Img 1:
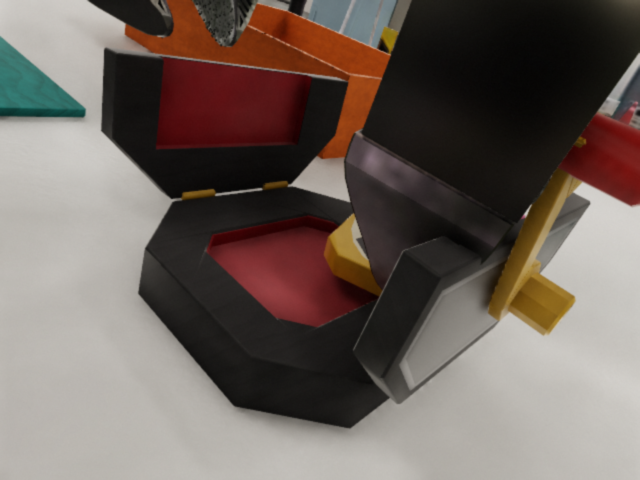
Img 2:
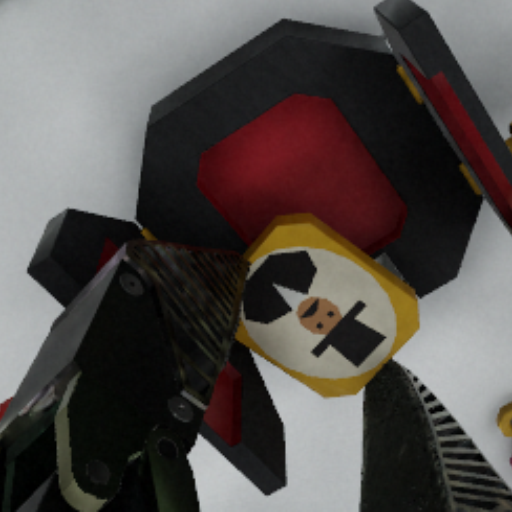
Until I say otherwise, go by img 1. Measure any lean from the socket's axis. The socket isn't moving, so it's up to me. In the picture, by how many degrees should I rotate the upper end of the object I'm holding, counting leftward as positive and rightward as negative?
-5.0°
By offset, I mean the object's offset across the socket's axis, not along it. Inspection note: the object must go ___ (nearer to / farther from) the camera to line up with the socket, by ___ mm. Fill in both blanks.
Nearer to, 16 mm
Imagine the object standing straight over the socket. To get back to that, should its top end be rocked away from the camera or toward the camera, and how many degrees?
Away from the camera, 6.1 degrees.
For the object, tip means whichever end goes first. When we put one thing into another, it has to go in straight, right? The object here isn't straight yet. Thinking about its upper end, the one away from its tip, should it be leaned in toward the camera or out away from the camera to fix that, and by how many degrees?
Out away from the camera, 6.1 degrees.
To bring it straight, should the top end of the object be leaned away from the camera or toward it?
Lean it 6.1 degrees away from the camera.
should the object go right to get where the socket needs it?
no
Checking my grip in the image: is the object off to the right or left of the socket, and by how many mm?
Right, 24 mm
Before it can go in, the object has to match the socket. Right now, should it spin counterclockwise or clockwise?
clockwise
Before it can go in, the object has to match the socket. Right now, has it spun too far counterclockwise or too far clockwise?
counterclockwise
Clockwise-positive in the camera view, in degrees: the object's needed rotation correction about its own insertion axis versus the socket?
17.0°
